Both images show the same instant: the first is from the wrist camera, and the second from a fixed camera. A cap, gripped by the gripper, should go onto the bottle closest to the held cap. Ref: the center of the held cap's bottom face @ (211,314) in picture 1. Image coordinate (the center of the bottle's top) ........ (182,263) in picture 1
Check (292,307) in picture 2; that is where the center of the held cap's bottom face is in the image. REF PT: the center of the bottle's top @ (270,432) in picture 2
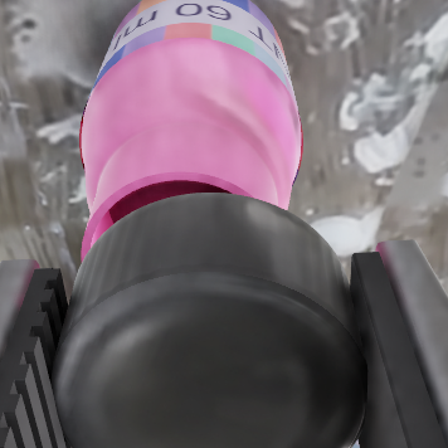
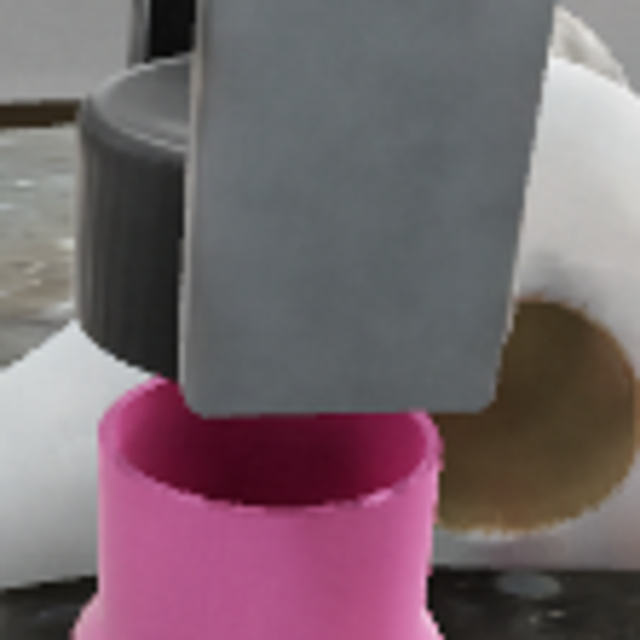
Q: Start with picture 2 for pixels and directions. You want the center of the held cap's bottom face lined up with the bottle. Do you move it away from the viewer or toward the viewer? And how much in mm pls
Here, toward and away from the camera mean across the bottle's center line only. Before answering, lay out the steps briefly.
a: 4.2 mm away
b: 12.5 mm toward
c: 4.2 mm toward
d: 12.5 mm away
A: Picture 2: leading end at (292,307), bottle at (270,432)
Picture 1: leading end at (211,314), bottle at (182,263)
Let g be the gap along the axis, d the offset away from picture 2's camera, and s the offset to the right in picture 2
s ≈ 1.2 mm
In picture 2 it looks 10.2 mm out along the axis: 0.9 g + 0.44 d = 10.2
In picture 1 it looks 4.1 mm across the axis (right is positive): 1.0 d - 0.05 s = 4.1
Solving: g = 9.3 mm, d = 4.2 mm
=> c
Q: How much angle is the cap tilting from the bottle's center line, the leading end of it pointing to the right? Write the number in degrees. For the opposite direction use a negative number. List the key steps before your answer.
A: Leading end at (292,307)
10 mm back along its center line: (300,190)
If it were straight, that would be at (301,190)
The difference has a component of 1.0 px to the left
At about 12.74 px/mm, that's 1.0 / 12.74 = 0.1 mm
Its tail end leans asin(0.1 / 10) = 1° that way, so its leading end points to the right
=> 1
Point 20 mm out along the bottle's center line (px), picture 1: (175,359)
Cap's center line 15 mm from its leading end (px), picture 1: (209,395)
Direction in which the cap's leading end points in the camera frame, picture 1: [0.03, -0.54, 0.84]
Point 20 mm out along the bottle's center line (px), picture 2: (285,197)
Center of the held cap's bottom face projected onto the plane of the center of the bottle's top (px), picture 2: (285,410)
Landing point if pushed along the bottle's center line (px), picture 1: (211,274)
